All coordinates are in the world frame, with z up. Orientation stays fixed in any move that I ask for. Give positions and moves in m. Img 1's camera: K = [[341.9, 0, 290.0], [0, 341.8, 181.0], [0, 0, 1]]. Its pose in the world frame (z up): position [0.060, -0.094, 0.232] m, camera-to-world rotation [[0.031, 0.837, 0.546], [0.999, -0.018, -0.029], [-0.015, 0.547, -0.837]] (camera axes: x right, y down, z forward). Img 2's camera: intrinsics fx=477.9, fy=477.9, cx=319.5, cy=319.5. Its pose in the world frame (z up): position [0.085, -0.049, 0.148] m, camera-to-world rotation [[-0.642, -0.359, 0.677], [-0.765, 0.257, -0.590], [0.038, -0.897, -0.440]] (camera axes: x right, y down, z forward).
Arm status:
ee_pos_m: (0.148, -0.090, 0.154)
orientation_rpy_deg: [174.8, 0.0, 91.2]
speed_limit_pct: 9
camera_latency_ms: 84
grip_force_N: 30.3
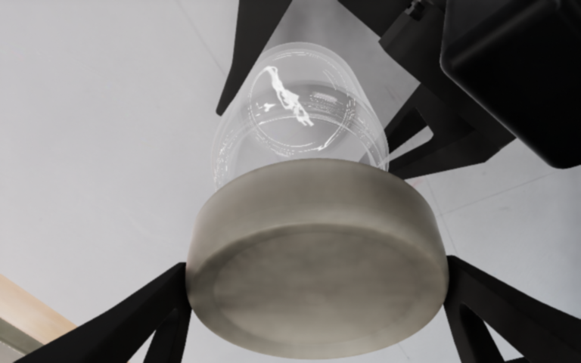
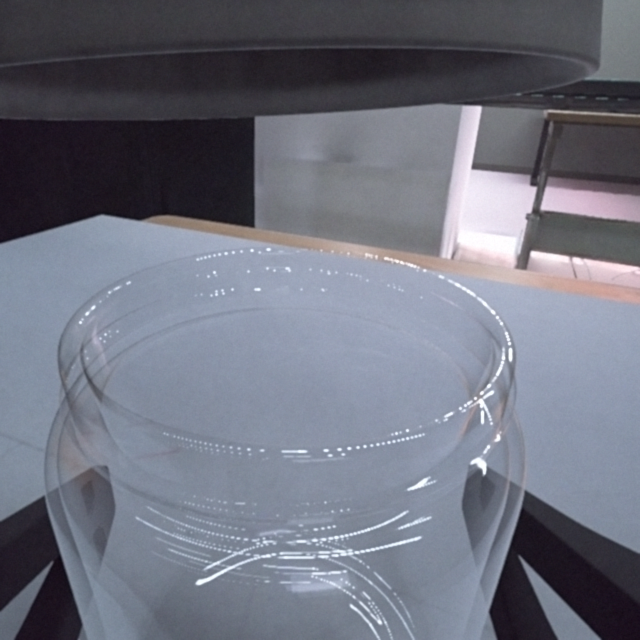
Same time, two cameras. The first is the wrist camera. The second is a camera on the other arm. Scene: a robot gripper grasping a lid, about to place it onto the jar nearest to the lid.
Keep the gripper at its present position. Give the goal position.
(0.148, -0.090, 0.154)
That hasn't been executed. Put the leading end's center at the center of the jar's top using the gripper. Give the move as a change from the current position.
(-0.003, -0.004, -0.032)
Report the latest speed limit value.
9%
